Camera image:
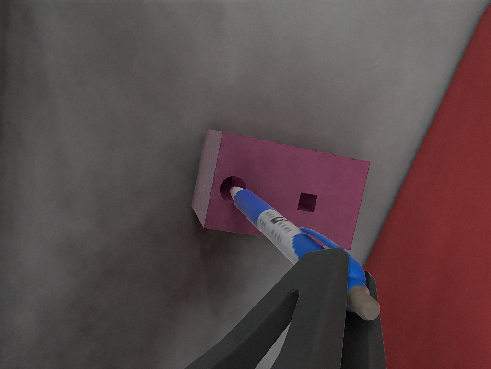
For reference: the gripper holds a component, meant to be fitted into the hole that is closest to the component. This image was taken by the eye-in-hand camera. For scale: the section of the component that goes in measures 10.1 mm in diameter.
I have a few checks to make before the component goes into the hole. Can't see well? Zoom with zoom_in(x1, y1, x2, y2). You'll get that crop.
zoom_in(210, 150, 310, 250)
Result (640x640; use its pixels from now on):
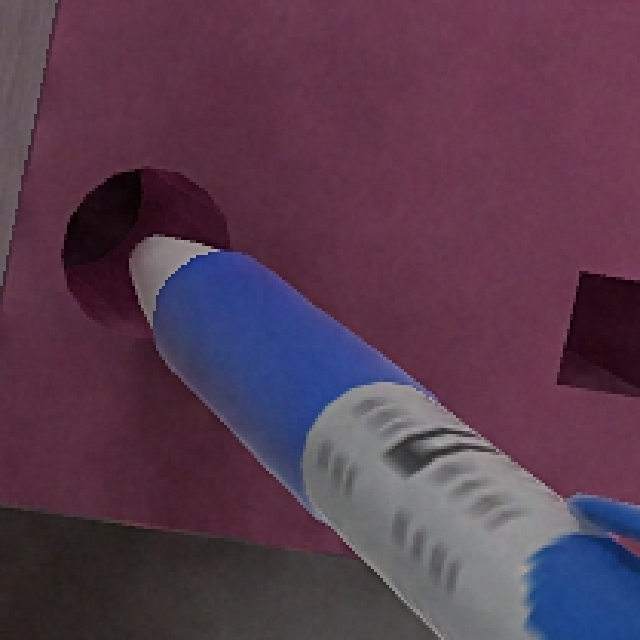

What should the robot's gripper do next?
Tilt the component's tail end 3° toward the top of the picture, pivoting on its leading end. Then push it straight in.
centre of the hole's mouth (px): [146, 253]
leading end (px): [154, 261]
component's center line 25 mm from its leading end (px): [233, 329]
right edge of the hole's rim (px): [231, 250]
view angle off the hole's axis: 14°
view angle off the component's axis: 17°
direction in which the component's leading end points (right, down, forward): [-0.25, -0.18, 0.95]

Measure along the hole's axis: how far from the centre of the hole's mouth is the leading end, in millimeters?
Unclear when looking along the axis: probably 0 to 18 mm. A look from the side would settle it.
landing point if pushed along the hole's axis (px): [146, 255]
